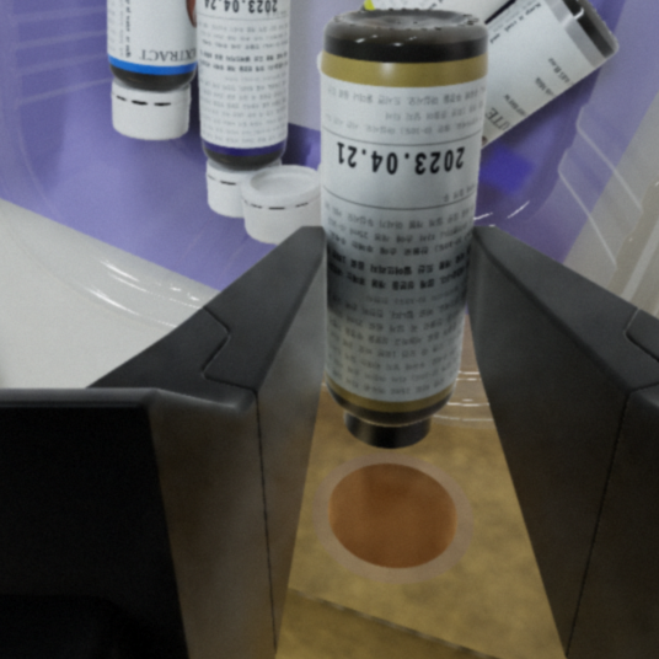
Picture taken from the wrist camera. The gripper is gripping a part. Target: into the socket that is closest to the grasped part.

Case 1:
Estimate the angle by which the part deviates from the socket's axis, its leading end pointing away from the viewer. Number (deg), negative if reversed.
0

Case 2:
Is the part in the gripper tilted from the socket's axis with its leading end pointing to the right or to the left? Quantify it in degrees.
1 degree right

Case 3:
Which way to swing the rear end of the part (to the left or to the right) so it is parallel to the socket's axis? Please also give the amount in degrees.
1 degree right

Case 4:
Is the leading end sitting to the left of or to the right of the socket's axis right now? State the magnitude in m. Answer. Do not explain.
0.0019 m left

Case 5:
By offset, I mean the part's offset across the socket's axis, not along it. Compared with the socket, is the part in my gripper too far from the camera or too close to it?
It's too close to the camera.

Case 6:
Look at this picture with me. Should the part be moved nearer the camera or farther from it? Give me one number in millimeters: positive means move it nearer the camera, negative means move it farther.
-6.3 mm
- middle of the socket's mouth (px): [392, 511]
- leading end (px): [388, 417]
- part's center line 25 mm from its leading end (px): [393, 297]
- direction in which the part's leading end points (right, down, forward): [0.00, 0.91, 0.42]
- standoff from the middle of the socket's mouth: 0.0298 m
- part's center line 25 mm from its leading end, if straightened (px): [394, 298]
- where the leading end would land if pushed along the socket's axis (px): [381, 535]
